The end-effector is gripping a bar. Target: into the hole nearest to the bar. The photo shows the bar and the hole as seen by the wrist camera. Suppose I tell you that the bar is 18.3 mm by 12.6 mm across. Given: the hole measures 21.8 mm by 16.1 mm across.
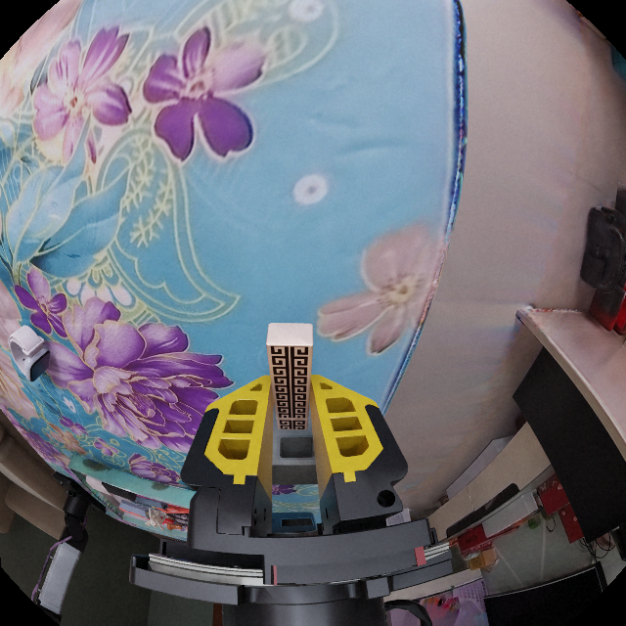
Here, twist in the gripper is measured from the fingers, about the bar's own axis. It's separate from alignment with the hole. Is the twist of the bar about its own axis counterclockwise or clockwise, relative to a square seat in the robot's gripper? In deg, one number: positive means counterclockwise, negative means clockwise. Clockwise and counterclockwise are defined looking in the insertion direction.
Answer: -3
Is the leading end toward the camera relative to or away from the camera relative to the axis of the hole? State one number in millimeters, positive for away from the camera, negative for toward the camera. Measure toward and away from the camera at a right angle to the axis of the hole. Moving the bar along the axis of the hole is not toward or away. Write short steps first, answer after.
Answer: Leading end at [292, 421], hole at [296, 447]
Gap along the axis ≈ 20.1 mm
Pushed straight in, it lands at [293, 438]
Its miss has a component of 9.1 px away from the camera
Scale that way ≈ 1.25 px/mm
Offset = 9.1 / 1.25 = 7.3 mm
Answer: +7.3
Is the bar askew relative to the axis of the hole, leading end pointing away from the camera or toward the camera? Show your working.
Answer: If it were straight, the bar would be seen about 35° from end-on
It's seen about 25° from end-on
Its tail end leans 35 - 25 = 10° toward the camera, so its leading end points away from the camera
Answer: away
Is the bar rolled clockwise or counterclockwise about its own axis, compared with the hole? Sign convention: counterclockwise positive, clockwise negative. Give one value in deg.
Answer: -1
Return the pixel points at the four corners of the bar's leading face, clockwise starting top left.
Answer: [278, 412], [306, 413], [306, 430], [277, 430]
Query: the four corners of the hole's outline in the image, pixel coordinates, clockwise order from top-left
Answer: [280, 437], [312, 437], [313, 457], [279, 457]
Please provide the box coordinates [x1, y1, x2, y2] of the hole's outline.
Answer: [279, 437, 313, 457]
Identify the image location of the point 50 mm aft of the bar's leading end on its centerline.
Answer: [290, 376]
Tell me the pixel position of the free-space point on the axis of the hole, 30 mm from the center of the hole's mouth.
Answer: [295, 422]
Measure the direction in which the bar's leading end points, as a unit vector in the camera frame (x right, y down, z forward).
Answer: [-0.04, 0.74, 0.67]
